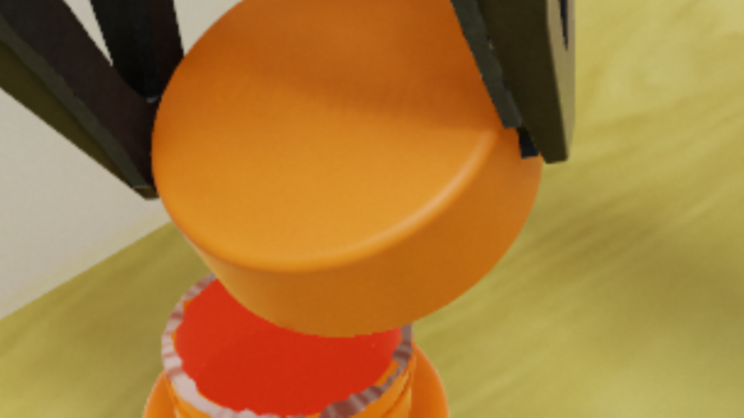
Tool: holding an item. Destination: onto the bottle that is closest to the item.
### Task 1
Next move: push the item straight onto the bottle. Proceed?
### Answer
Not yet. Swing the item's top 18° right and 17° away from the camera, pivoting on its lower end. Shift the item 13.2 mm left and 7.4 mm away from the camera. Then guide it straight on.
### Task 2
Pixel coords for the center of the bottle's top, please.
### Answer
(288, 329)
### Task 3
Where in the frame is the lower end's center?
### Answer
(367, 172)
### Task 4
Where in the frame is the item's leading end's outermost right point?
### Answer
(541, 128)
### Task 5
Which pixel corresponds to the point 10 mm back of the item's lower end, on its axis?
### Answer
(343, 133)
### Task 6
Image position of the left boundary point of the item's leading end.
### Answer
(201, 214)
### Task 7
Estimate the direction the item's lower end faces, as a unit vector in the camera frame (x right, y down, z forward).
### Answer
[0.32, 0.59, 0.74]
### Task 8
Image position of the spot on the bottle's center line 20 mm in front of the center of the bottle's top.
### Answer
(280, 234)
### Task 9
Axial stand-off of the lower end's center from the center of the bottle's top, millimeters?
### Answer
36.3 mm
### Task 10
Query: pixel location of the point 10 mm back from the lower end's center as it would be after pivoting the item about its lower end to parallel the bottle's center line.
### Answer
(364, 114)
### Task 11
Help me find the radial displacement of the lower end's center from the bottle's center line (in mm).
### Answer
15.1
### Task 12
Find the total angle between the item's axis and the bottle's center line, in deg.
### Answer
24
